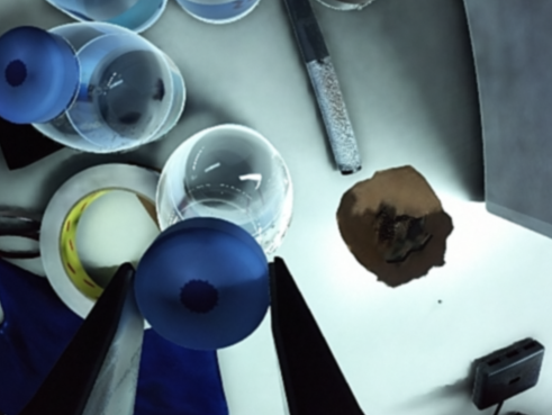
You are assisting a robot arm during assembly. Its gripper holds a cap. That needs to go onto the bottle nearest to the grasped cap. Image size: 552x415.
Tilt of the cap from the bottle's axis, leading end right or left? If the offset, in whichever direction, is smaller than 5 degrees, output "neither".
neither

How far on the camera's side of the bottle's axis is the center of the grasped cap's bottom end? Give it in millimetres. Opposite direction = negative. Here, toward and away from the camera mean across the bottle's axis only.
-1.8

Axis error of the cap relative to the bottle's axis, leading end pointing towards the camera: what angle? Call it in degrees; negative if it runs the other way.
0
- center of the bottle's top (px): (215, 233)
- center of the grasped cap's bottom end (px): (206, 275)
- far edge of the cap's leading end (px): (193, 326)
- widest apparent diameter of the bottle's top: 100 px
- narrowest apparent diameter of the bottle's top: 92 px
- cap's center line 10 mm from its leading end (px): (201, 292)
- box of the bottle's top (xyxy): [167, 185, 264, 278]
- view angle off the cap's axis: 24 degrees
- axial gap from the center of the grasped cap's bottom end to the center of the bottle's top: 30.2 mm
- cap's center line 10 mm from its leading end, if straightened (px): (202, 292)
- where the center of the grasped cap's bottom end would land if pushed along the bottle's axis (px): (215, 239)
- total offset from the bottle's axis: 1.8 mm
